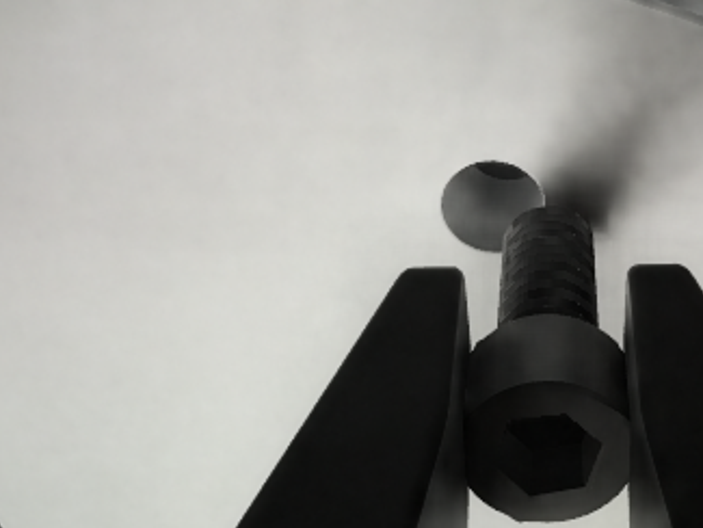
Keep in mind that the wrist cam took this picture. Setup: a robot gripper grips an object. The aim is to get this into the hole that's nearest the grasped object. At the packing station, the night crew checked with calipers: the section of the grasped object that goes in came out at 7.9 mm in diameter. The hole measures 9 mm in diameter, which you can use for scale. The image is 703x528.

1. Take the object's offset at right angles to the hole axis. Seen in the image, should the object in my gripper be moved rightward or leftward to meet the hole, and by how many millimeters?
Leftward, 5 mm
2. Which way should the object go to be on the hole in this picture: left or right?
left
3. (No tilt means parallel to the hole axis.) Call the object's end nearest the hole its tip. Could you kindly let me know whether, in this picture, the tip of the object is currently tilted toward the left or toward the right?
The tip is tilted toward the left.
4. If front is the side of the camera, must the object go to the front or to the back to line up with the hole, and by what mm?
To the front, 1 mm.
